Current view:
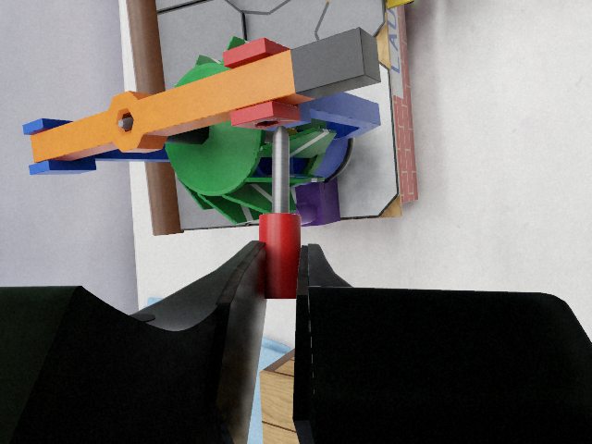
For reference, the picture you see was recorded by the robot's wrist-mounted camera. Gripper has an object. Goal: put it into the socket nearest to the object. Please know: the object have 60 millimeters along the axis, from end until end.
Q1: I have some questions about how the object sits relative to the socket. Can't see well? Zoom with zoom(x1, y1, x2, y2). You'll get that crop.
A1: zoom(230, 90, 340, 200)
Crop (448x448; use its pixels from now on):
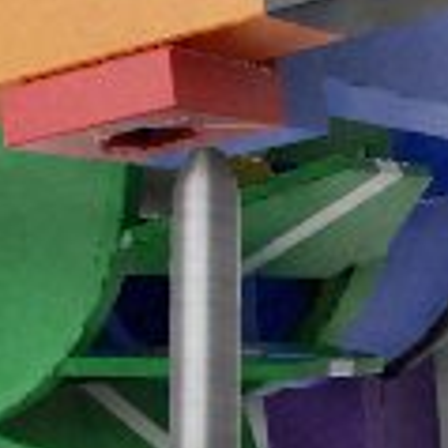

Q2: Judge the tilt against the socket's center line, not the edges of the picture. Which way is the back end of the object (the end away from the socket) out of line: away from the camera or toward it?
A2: Toward it

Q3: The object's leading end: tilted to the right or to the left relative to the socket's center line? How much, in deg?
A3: 7° right

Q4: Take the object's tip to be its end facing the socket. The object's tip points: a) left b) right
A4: b

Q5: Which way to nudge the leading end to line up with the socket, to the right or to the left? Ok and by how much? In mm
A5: 4.9 mm left

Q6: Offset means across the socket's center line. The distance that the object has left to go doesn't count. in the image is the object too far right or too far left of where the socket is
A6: too far right

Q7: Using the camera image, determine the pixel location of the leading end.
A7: (206, 151)

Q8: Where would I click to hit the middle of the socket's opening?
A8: (148, 137)

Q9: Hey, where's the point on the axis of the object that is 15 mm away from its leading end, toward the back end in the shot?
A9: (205, 318)

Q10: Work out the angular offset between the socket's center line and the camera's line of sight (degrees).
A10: 80

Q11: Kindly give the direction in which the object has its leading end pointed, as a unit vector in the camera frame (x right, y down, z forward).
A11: [0.00, -0.99, 0.14]

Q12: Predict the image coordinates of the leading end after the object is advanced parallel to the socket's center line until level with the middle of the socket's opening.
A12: (204, 129)

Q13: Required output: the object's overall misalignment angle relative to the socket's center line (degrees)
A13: 13
